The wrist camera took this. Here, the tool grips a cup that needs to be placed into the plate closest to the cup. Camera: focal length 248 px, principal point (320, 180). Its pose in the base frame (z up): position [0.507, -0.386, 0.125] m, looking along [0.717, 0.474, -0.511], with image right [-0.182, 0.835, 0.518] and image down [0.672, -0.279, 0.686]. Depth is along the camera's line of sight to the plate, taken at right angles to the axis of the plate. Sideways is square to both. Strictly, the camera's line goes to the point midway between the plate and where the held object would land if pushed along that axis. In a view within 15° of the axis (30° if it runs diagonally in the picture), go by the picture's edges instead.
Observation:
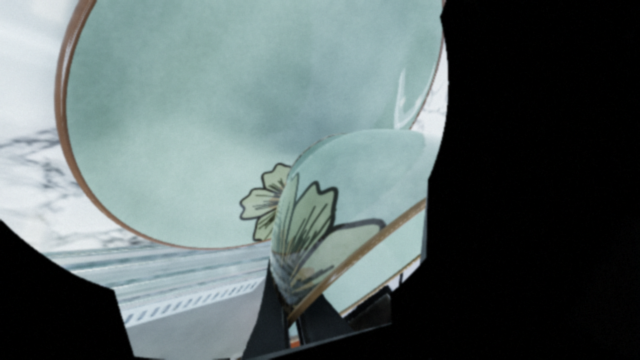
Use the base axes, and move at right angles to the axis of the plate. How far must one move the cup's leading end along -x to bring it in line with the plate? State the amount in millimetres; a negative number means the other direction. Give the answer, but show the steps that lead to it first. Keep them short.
Move right ≈ 1.7 mm, along [-0.60, 0.80, 0.00]
Move farther from the camera ≈ -11.6 mm, along [0.80, 0.60, 0.00]
x: 1.7 × -0.6 + -11.6 × 0.8 = -10.3 mm
Final answer: 10.3
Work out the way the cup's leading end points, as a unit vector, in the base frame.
[0.00, -0.01, -1.00]
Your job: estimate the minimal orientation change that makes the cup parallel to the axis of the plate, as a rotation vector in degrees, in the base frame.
[1, 0, 0]
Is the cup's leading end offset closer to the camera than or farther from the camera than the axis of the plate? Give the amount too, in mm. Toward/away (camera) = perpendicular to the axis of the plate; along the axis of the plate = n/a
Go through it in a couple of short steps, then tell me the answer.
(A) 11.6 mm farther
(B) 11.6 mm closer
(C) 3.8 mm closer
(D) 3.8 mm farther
Leading end at (323, 168), plate at (307, 143)
Gap along the axis ≈ 12.9 mm
Pushed straight in, it lands at (312, 154)
Its miss has a component of 11.9 px farther from the camera
Scale that way ≈ 1.03 px/mm
Offset = 11.9 / 1.03 = 11.6 mm
Final answer: A
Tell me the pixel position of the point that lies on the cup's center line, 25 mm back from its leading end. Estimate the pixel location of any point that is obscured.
(348, 198)
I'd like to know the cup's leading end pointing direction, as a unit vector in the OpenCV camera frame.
[-0.53, -0.68, 0.51]
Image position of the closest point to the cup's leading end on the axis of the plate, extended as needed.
(318, 157)
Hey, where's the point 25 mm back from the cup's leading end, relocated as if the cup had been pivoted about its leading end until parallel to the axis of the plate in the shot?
(347, 198)
